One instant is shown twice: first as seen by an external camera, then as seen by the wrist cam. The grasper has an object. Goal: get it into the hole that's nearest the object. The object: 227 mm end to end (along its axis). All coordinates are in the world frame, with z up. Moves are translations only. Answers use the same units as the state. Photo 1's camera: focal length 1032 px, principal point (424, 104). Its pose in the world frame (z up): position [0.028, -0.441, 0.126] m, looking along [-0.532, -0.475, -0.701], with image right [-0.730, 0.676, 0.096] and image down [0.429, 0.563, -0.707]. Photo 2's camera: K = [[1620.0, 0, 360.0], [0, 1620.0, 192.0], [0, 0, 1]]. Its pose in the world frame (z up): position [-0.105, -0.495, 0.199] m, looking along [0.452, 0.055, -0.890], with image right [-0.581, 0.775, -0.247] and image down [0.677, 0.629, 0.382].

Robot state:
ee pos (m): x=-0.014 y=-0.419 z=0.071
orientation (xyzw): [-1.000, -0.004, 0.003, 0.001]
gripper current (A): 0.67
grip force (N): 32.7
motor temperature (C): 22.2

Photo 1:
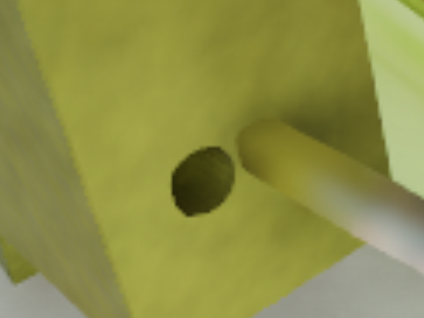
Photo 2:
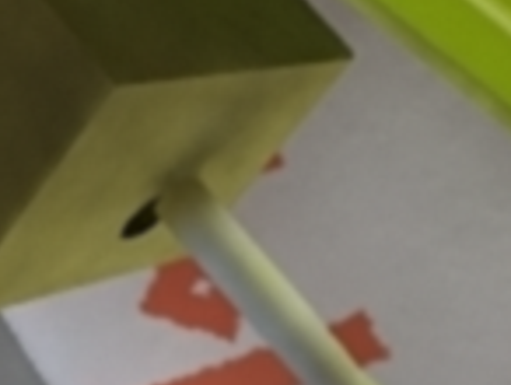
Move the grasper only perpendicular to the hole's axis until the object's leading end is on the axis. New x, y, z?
x=-0.008 y=-0.418 z=0.069
